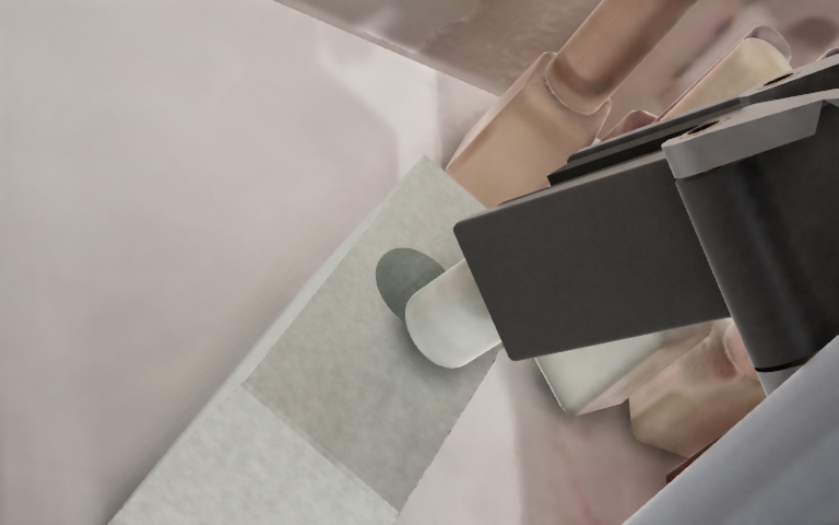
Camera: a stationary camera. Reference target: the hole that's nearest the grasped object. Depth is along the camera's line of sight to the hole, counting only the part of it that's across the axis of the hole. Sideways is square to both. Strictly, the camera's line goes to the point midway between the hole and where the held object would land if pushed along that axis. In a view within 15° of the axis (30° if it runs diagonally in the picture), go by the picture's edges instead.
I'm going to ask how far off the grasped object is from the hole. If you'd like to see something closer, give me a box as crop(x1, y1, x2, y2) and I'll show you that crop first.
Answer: crop(270, 200, 590, 520)
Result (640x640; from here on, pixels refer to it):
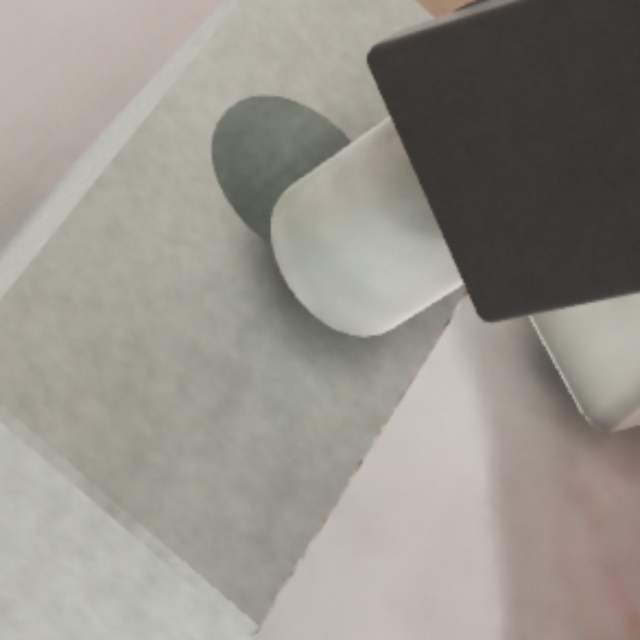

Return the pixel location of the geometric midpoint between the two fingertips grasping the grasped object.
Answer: x=584, y=94

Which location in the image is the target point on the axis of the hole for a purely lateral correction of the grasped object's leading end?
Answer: x=302, y=172

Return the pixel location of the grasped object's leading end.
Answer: x=330, y=264

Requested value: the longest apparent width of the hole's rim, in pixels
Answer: 195 px

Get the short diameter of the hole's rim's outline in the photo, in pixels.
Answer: 133 px

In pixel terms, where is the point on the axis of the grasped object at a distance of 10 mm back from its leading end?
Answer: x=401, y=216

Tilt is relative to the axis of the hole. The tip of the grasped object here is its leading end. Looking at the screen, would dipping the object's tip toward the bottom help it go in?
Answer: Yes

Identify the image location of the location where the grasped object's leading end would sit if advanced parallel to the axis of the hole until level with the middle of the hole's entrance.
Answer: x=324, y=269

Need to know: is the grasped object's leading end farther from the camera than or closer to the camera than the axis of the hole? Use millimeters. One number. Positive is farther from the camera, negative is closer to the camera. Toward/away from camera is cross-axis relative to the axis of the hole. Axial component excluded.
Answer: -5.5

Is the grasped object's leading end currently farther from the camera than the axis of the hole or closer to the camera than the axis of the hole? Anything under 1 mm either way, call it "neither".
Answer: closer

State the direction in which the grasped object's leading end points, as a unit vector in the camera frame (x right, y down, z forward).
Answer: [-0.59, 0.43, 0.68]

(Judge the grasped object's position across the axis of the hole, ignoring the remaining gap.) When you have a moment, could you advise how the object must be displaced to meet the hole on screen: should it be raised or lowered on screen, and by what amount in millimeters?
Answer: Raised, 7.4 mm

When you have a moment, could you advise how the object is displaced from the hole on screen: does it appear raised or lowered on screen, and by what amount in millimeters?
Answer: Lowered, 7.4 mm

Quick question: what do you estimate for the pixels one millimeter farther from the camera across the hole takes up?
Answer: 7.7
